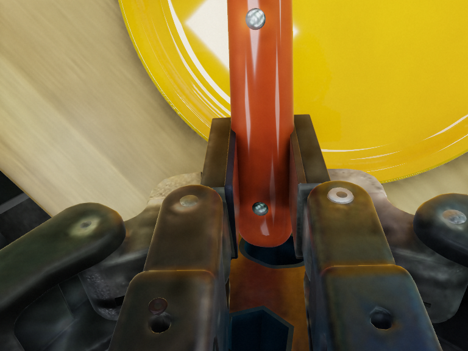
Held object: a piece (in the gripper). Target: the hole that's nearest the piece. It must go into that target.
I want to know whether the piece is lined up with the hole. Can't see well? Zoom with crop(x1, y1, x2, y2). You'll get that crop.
crop(120, 60, 390, 330)
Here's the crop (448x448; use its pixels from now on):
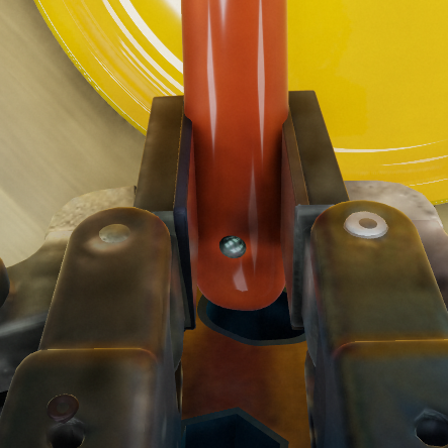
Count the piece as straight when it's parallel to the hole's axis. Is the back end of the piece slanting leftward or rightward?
It slants leftward.
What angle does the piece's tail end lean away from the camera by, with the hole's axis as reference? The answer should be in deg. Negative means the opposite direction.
0
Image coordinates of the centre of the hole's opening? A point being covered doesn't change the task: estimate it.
[258, 310]
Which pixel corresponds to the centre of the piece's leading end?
[241, 302]
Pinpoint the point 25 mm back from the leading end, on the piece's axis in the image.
[237, 186]
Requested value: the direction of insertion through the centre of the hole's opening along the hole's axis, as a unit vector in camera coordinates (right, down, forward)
[-0.01, 0.88, 0.48]
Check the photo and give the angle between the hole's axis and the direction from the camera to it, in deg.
51
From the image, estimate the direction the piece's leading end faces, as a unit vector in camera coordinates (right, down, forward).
[0.06, 0.88, 0.47]
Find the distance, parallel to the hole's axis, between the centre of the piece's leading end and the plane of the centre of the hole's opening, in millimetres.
2 mm
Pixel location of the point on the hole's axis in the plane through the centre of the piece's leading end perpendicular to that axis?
[259, 303]
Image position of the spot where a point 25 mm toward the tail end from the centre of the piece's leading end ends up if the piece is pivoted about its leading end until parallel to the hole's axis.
[248, 187]
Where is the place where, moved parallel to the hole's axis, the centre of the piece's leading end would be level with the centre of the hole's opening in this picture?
[240, 310]
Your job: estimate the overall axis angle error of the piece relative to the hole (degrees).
4
